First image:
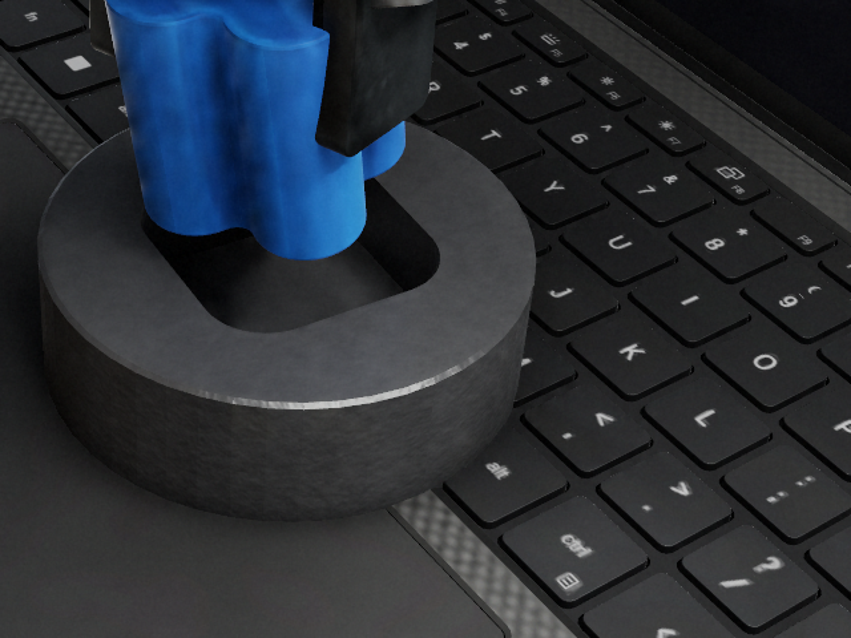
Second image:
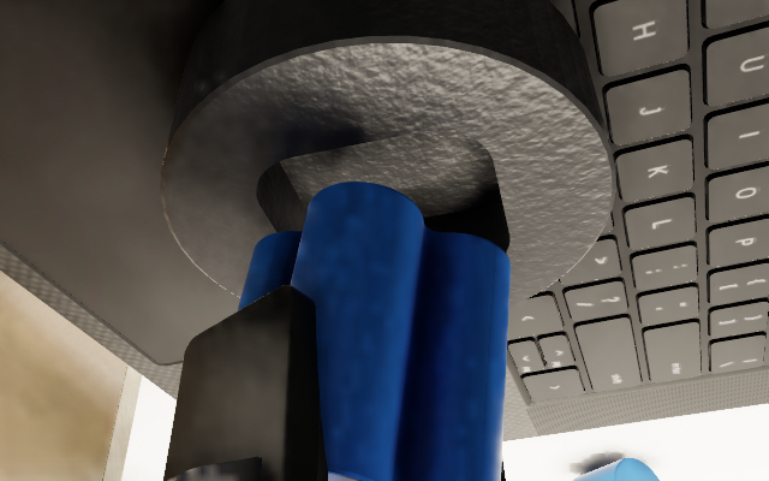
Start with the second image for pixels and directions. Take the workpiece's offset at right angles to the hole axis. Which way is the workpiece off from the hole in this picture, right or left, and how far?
Left, 2 mm
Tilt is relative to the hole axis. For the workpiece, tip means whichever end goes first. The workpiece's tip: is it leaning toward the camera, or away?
toward
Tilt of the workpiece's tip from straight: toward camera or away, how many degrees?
Toward, 4°
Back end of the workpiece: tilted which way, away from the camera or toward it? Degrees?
Away from the camera, 4°
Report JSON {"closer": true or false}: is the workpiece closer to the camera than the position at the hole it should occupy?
{"closer": true}
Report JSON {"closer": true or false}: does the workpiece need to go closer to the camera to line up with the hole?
{"closer": false}
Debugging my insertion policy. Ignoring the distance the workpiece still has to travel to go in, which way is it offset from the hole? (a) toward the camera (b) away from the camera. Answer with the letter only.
a
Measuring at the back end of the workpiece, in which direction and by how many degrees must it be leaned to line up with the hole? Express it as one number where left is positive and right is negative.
-8°
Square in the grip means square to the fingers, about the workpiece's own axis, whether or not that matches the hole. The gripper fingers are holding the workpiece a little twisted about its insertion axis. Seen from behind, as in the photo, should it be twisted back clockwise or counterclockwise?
Clockwise
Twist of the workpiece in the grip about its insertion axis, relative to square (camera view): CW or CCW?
CCW
